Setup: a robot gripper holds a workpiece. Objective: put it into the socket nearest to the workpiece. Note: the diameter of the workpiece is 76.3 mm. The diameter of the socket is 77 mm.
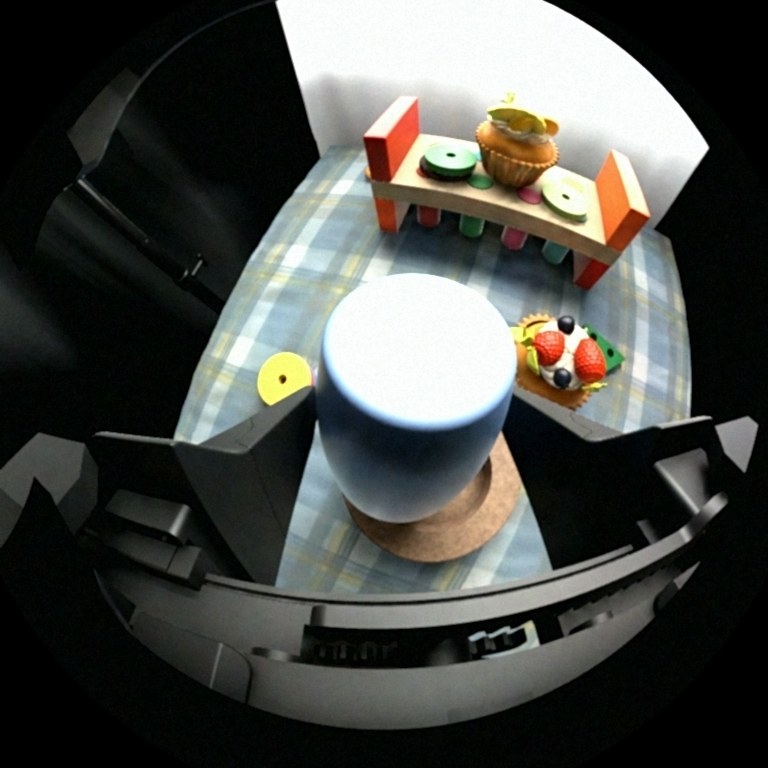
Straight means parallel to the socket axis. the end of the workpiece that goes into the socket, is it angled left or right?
left

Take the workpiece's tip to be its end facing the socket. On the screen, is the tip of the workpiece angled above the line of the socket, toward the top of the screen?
No

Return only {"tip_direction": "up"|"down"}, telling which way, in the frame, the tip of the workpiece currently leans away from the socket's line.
{"tip_direction": "down"}

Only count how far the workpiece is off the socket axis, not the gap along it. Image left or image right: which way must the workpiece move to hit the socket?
Image right

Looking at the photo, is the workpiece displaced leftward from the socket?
Yes

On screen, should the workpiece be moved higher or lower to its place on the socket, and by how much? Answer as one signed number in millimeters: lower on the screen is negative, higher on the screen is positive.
-11.9 mm
